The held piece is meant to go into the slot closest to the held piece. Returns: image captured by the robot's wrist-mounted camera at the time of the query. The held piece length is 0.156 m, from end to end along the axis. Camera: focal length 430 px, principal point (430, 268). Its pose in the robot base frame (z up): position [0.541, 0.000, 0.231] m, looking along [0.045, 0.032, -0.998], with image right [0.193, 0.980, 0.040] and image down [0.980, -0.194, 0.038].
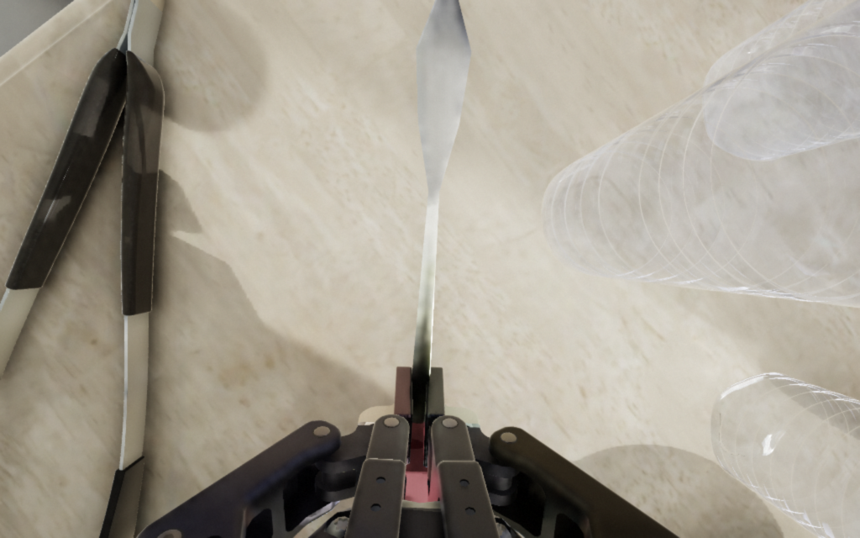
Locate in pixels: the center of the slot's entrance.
(410, 443)

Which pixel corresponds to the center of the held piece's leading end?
(417, 422)

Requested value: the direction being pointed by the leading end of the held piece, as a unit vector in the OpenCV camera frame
[-0.07, 0.97, 0.23]

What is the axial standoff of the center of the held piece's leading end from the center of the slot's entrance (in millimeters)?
9

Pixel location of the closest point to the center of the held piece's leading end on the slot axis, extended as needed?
(412, 424)

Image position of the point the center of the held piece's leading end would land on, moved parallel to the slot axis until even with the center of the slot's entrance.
(416, 441)

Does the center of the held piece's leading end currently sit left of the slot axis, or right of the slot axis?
right

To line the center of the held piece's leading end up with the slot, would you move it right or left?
left

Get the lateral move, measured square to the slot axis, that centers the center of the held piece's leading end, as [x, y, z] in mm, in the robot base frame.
[-0.1, -2.3, 1.4]

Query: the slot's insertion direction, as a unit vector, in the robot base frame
[0.92, -0.24, -0.30]

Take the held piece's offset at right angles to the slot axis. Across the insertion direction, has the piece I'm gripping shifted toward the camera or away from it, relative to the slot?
It has shifted away from the camera.

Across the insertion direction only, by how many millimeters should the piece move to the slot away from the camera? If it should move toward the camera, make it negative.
-2 mm

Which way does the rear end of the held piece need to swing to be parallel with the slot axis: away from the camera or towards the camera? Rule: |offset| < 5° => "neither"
towards

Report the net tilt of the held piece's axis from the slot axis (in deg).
6
